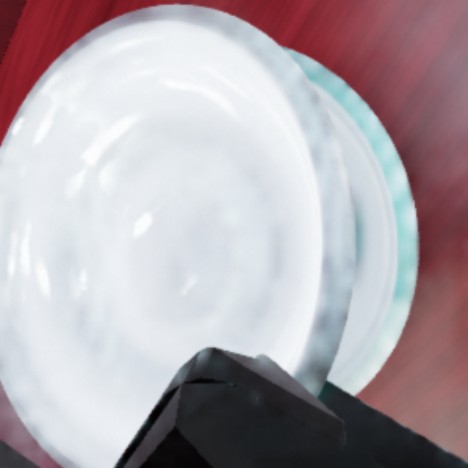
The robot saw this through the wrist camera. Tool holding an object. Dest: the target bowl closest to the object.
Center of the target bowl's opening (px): (208, 244)
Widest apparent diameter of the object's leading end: 242 px
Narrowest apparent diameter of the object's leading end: 193 px
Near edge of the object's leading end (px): (287, 229)
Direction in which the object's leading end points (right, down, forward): [0.58, 0.05, 0.82]
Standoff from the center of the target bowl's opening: 21 mm
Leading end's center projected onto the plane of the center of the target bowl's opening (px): (205, 246)
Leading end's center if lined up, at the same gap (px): (178, 251)

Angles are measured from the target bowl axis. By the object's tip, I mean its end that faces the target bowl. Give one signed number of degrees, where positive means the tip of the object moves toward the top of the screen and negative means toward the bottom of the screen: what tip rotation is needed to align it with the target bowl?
11.4

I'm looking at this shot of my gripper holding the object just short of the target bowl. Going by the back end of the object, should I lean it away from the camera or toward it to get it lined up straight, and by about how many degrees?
Away from the camera, 4.7°
